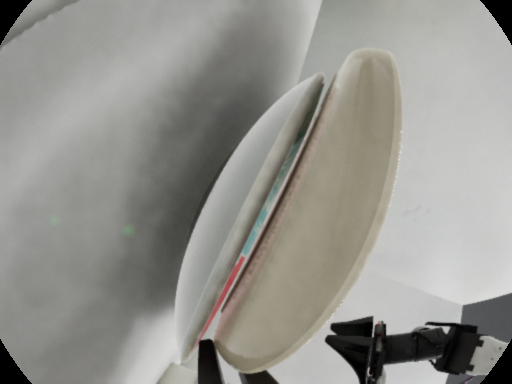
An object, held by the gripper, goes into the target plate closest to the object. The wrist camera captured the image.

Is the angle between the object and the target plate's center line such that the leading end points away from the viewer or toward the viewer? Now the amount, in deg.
0°
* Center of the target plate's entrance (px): (262, 221)
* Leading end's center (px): (279, 193)
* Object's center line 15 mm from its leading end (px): (299, 203)
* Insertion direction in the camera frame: [-0.90, -0.43, 0.11]
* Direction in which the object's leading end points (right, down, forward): [-0.89, -0.43, 0.11]
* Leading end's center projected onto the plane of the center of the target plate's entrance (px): (276, 191)
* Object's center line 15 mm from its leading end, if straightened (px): (299, 203)
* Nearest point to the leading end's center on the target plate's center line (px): (265, 223)
